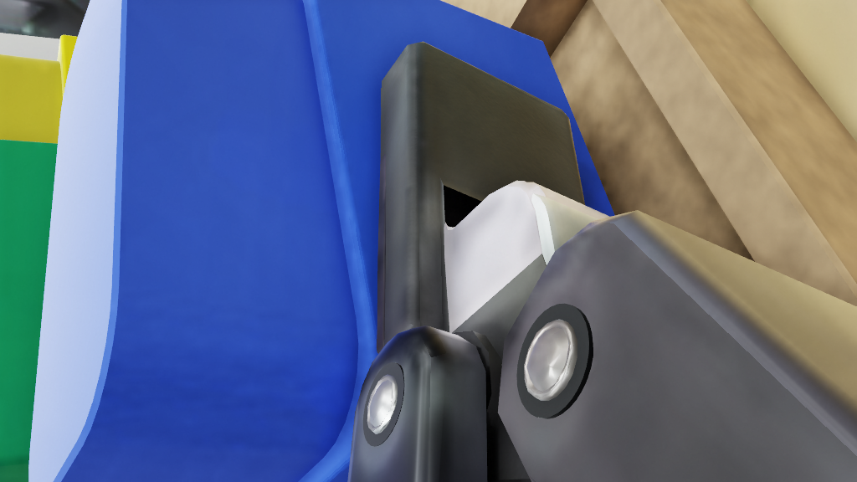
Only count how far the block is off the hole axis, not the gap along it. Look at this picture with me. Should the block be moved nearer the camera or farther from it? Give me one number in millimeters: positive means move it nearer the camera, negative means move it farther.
+2.0 mm
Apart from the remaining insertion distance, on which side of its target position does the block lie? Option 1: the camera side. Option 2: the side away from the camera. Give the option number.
2
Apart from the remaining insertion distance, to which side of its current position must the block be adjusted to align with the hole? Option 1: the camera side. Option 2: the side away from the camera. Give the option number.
1
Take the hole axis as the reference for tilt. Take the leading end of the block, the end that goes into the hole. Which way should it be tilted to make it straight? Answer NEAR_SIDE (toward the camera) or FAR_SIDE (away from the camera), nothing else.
NEAR_SIDE
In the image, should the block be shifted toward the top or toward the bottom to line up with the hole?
Toward the top
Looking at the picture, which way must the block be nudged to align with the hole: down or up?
Up
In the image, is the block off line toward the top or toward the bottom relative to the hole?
Toward the bottom
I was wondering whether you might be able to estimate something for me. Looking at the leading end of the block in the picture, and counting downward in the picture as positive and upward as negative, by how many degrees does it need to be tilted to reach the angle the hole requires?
-9°
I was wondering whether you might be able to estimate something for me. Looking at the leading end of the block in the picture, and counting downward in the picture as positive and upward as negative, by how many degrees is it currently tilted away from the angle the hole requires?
+9°
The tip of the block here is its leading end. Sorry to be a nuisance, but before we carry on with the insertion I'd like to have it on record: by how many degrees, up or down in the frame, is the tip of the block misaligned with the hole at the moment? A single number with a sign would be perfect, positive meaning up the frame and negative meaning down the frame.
-9°
